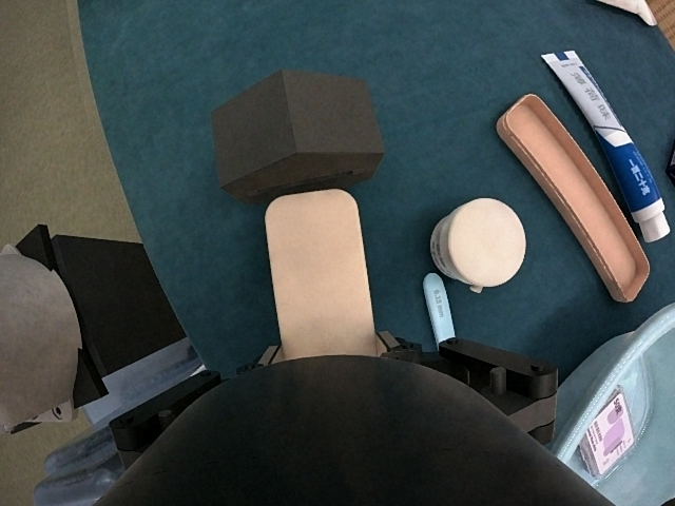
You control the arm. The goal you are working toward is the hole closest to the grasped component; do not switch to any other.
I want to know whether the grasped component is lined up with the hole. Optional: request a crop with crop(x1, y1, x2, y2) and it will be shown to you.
crop(180, 100, 440, 360)
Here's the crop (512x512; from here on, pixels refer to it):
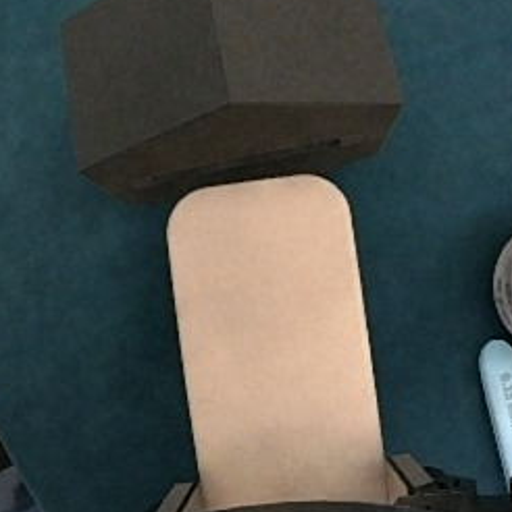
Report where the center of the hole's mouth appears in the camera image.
(246, 160)
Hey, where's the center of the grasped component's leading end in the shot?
(252, 181)
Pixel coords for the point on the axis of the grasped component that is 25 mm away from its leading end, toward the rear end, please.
(264, 270)
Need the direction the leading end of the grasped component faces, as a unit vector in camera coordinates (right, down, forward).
[-0.14, -0.99, 0.05]
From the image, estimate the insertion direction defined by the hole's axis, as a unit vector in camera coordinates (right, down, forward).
[-0.21, -0.98, 0.03]
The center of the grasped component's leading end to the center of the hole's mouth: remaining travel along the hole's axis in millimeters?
5.9 mm
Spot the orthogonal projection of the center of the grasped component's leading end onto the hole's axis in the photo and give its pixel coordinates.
(250, 180)
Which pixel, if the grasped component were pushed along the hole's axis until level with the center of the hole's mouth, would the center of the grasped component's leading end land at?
(248, 161)
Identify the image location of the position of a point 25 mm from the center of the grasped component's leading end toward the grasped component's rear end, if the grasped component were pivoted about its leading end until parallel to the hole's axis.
(271, 269)
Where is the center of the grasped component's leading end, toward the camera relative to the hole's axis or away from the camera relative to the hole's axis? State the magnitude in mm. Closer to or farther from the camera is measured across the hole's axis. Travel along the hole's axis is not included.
Can't tell exactly from this view: probably between 1.0 mm toward and 9.0 mm away. I'd look again from closer, or from another side.
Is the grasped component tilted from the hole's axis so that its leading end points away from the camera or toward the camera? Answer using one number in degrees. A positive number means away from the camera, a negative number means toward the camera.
+1
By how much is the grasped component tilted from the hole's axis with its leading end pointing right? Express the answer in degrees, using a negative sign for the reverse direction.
+4
